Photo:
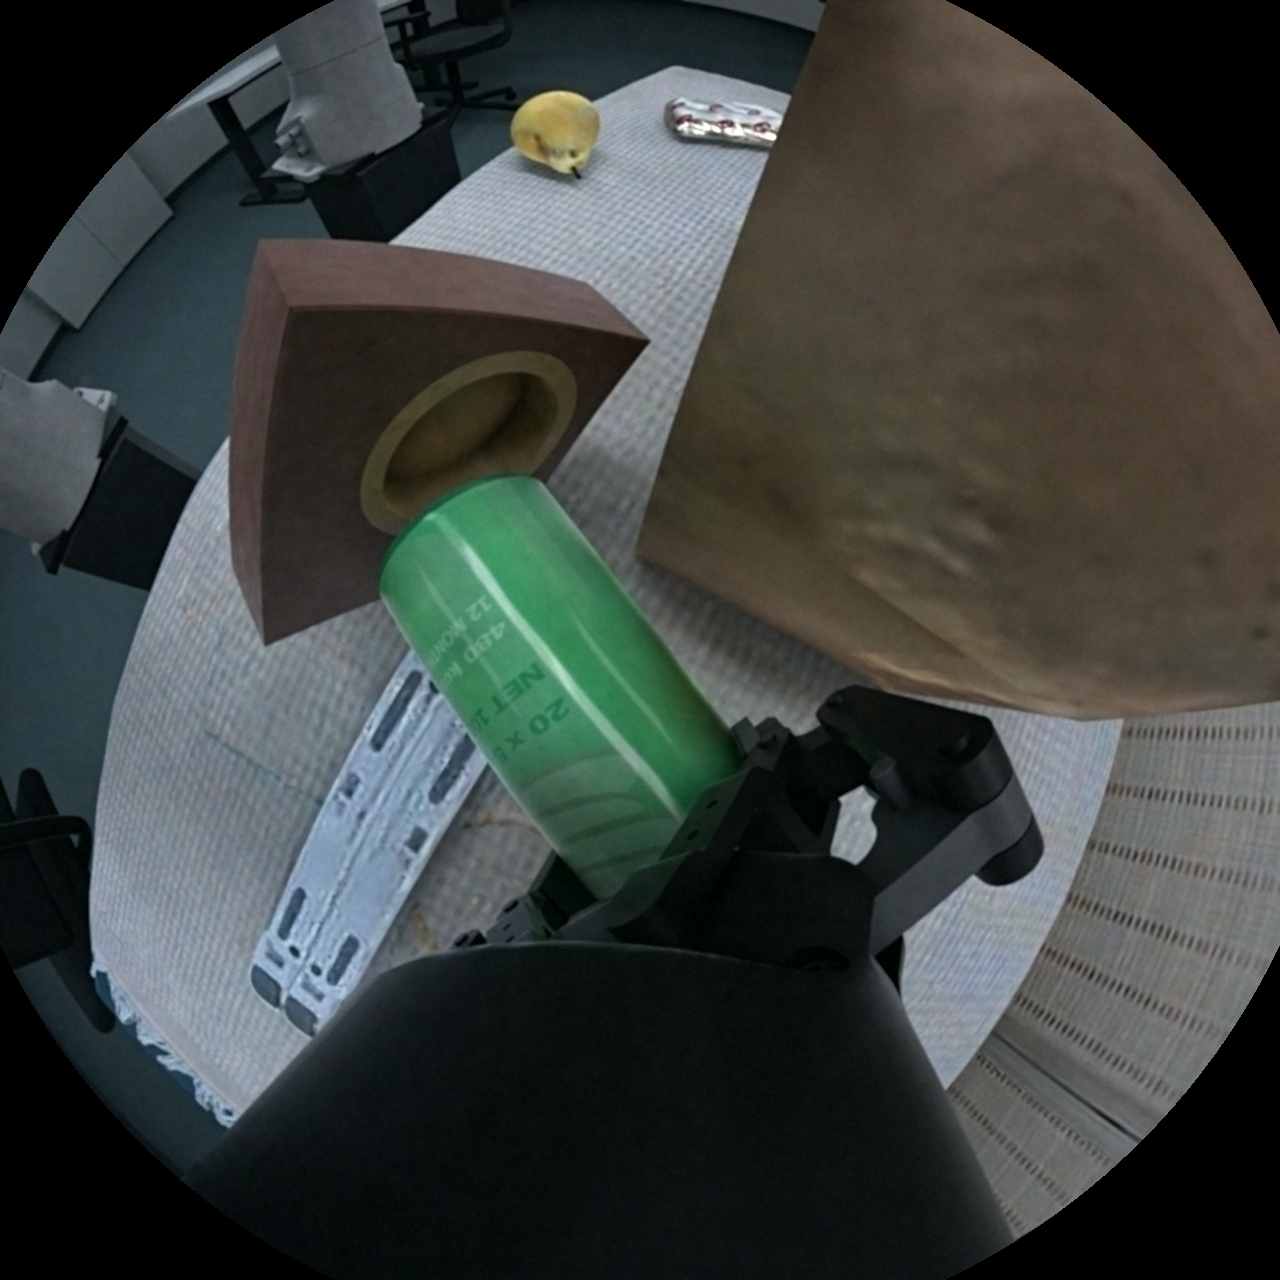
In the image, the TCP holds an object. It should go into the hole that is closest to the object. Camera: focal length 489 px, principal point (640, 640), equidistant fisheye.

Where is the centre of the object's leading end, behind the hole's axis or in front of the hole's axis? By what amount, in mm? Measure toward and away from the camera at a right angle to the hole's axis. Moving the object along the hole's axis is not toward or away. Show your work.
Leading end at (461, 539), hole at (474, 452)
Gap along the axis ≈ 18.9 mm
Pushed straight in, it lands at (435, 500)
Its miss has a component of 16.9 px away from the viewer
Scale that way ≈ 1.46 px/mm
Offset = 16.9 / 1.46 = 11.6 mm
Final answer: behind, 11.6 mm
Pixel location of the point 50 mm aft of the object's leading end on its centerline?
(542, 655)
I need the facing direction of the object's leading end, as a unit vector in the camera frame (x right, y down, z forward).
[-0.60, -0.80, 0.06]
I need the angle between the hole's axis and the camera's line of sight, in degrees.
57°
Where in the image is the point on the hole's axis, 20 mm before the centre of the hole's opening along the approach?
(504, 493)
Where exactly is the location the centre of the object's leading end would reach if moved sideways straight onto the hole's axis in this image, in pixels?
(502, 490)
